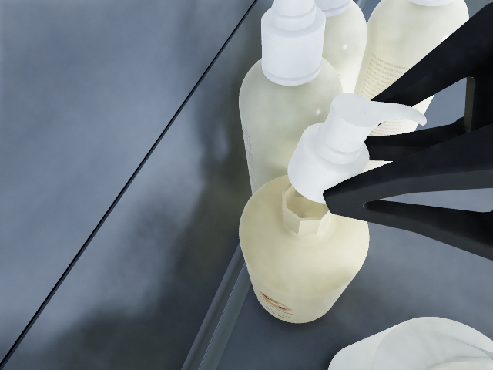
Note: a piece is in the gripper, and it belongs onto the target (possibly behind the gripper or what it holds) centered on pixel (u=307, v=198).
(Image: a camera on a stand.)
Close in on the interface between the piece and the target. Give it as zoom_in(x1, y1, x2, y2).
zoom_in(210, 60, 400, 250)
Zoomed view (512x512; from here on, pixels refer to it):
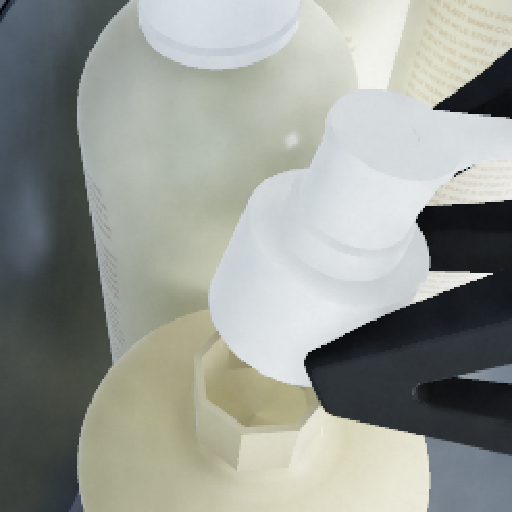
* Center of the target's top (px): (261, 373)
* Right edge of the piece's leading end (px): (377, 338)
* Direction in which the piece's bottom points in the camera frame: [-0.15, 0.57, 0.81]
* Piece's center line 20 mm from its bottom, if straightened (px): (307, 239)
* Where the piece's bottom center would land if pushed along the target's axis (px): (289, 333)
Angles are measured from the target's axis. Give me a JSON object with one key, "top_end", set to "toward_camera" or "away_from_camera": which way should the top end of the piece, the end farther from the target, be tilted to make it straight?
{"top_end": "toward_camera"}
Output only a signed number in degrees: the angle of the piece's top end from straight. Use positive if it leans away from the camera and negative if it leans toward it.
7
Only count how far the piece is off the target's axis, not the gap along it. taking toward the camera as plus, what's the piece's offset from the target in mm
-9 mm
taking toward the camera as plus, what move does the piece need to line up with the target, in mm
+9 mm
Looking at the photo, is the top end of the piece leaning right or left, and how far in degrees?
Right, 12°
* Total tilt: 15°
